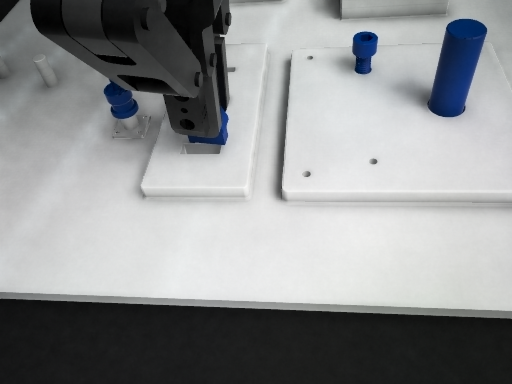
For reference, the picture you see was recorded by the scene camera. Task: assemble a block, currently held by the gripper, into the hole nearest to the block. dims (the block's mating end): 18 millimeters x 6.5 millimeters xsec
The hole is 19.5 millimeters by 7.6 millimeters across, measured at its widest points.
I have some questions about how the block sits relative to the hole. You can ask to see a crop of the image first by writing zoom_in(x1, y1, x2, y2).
zoom_in(150, 90, 250, 190)
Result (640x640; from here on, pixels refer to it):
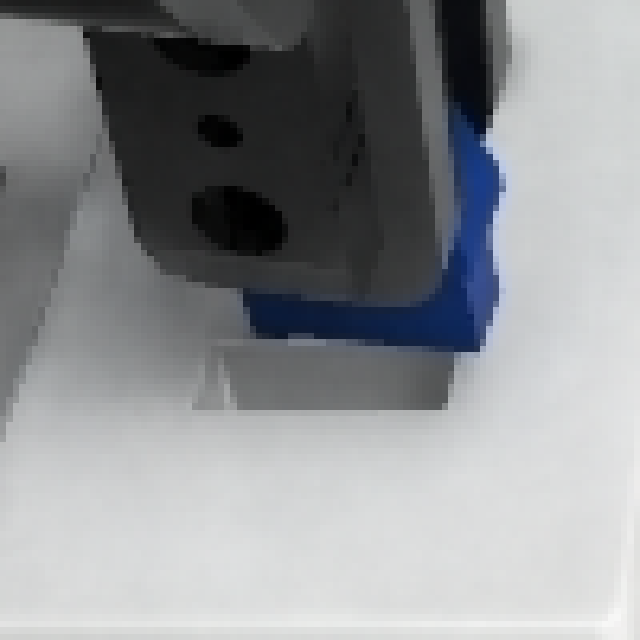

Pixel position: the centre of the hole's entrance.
(325, 374)

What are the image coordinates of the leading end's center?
(377, 311)

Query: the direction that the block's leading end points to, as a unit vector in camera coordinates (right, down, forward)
[0.10, 0.60, 0.80]

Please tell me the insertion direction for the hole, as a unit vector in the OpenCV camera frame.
[0.10, 0.65, 0.75]

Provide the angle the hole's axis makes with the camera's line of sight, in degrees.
48°

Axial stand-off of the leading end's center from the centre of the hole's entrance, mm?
2 mm

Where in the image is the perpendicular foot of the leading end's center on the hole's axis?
(320, 354)

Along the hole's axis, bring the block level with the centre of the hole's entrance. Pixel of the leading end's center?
(381, 331)

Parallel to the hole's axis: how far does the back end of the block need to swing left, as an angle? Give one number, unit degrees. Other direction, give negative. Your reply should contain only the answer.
-1

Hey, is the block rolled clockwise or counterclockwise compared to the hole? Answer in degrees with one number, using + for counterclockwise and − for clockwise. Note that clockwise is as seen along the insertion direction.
-7

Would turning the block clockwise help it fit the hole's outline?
No.

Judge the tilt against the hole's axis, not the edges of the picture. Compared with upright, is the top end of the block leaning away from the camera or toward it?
toward

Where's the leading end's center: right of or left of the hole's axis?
Right

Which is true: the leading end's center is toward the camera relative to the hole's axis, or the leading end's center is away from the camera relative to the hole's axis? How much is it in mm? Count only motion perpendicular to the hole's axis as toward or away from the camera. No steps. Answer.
Away, 3 mm

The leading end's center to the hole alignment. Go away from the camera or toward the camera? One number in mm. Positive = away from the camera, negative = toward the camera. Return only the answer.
-3

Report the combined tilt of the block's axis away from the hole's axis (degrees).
4°
